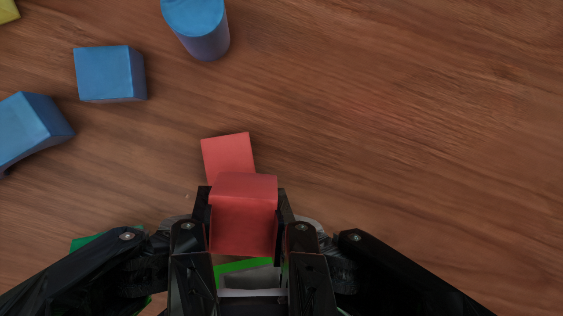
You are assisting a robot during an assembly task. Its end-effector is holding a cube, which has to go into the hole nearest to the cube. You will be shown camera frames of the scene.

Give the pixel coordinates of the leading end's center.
(241, 238)
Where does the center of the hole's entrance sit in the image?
(252, 288)
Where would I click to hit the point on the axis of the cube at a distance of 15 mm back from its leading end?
(243, 210)
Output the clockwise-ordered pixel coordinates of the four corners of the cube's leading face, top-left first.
(216, 220), (271, 224), (272, 258), (205, 254)
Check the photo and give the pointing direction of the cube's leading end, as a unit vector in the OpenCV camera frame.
[-0.09, 0.95, 0.31]
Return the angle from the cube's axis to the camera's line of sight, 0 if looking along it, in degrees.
59
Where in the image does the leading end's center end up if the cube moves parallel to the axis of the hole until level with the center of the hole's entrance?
(252, 290)
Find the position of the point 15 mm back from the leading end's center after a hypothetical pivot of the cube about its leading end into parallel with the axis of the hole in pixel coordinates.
(236, 210)
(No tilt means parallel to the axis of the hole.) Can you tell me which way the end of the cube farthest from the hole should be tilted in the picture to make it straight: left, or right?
Left
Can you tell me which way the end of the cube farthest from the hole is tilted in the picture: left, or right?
Right
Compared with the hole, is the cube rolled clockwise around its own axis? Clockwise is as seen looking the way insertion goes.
yes
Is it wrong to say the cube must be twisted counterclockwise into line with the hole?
No
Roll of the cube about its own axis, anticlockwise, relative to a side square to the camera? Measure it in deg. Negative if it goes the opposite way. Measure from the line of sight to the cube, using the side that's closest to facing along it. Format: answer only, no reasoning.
-3
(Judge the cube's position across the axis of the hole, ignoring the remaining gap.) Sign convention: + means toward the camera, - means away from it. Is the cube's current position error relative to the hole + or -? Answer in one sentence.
The error is +.
